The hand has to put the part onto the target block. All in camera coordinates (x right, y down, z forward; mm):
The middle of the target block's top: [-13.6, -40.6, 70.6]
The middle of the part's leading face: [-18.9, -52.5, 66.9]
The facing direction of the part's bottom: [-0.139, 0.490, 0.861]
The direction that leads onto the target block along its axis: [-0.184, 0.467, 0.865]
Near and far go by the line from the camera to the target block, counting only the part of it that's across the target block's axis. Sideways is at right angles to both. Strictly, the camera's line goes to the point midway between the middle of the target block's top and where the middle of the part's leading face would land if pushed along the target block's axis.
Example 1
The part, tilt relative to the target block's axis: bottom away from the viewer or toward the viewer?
toward

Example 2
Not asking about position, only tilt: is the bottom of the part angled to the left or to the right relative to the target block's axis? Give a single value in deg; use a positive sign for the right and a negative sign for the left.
2

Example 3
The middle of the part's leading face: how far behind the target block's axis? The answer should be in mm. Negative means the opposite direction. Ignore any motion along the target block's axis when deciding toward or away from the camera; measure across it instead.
10

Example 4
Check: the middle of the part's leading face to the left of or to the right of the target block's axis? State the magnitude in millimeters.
6 mm left
